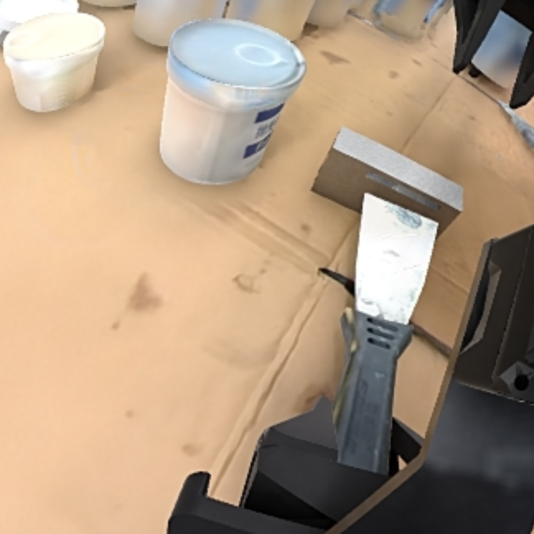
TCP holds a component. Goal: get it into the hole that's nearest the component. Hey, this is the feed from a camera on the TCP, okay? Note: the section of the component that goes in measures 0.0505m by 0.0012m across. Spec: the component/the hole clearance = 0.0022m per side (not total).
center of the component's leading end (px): (401, 208)
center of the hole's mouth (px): (404, 191)
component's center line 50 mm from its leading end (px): (391, 260)
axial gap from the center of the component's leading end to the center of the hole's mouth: 18 mm
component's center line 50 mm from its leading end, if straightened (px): (391, 266)
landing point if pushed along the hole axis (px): (405, 190)
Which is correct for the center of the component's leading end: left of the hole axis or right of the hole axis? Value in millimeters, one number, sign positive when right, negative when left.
0
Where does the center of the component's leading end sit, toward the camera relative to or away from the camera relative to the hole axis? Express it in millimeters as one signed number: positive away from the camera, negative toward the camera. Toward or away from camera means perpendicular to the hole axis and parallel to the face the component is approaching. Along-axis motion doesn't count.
-1
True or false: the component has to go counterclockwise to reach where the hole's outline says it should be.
False.
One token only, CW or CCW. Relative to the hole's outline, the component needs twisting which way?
CW
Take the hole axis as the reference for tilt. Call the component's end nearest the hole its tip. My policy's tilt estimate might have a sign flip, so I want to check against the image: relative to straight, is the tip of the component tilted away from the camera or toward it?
The tip is tilted away from the camera.
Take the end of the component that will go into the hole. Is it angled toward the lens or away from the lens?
Away from the lens
